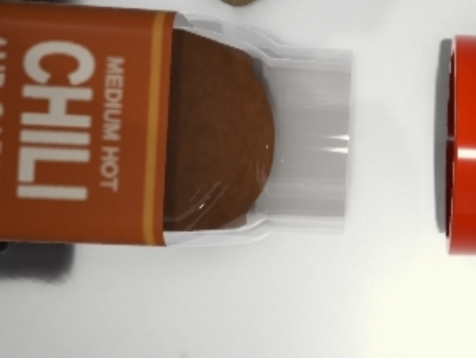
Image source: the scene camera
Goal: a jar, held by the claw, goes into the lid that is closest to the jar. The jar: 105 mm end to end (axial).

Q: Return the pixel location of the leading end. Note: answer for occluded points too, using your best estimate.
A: (349, 143)
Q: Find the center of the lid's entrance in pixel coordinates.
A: (450, 145)
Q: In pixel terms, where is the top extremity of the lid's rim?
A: (453, 48)
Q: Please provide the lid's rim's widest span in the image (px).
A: 193 px
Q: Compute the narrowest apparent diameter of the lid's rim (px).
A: 6 px
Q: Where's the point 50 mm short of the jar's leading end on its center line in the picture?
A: (96, 131)
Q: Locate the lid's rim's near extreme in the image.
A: (454, 145)
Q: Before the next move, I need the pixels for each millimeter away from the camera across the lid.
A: 0.1
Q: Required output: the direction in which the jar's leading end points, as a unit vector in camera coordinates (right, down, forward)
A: [0.99, 0.04, 0.10]
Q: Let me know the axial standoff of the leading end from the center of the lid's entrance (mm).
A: 21 mm
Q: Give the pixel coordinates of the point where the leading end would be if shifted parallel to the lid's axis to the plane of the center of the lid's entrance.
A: (450, 146)
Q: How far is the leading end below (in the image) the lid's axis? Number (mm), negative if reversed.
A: 0
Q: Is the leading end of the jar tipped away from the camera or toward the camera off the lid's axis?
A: Away
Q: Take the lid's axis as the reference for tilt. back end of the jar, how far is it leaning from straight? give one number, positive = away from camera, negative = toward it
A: -6°
